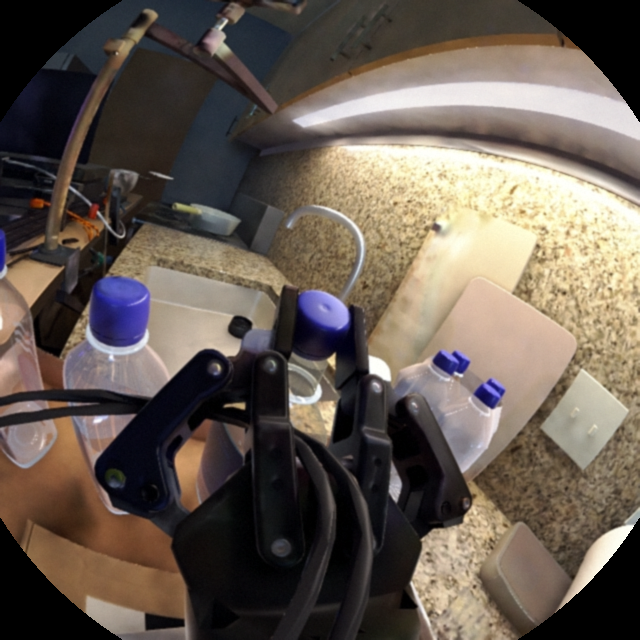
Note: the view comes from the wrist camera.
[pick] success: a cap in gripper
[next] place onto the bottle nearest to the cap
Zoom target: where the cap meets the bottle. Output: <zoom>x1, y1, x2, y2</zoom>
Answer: <zoom>250, 300, 350, 400</zoom>
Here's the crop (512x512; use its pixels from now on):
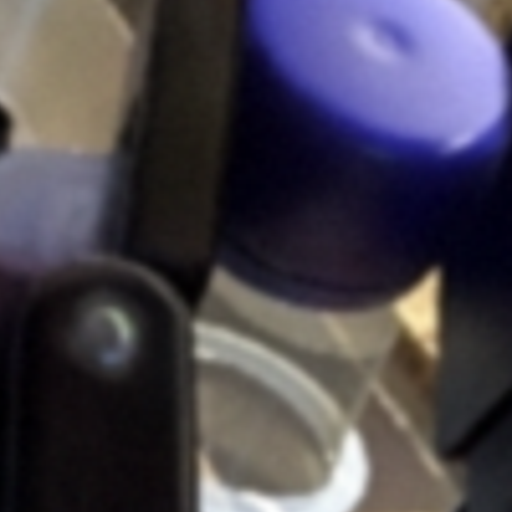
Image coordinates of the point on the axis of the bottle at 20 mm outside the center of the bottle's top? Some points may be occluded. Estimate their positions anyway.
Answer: [384, 115]
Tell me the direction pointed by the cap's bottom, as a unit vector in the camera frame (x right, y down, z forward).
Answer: [-0.37, 0.70, 0.61]
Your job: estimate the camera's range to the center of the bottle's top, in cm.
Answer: 13.4 cm
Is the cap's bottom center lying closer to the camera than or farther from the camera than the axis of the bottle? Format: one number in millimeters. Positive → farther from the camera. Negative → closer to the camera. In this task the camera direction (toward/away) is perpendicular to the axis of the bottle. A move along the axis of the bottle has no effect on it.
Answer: 1.7
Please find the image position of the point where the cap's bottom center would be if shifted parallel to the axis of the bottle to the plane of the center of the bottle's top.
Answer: [270, 260]
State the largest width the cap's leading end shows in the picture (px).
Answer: 297
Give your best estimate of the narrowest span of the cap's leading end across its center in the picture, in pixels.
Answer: 201
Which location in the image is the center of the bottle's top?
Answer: [297, 282]
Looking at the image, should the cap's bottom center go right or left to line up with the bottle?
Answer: right
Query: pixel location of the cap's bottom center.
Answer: [301, 199]
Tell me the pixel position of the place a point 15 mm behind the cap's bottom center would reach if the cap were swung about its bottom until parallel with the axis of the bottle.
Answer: [367, 70]
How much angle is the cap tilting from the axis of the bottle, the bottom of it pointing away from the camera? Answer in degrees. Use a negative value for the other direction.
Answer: 19
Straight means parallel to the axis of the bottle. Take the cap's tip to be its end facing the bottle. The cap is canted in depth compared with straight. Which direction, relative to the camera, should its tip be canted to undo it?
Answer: Toward the camera
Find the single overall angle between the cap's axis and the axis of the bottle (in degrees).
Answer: 19
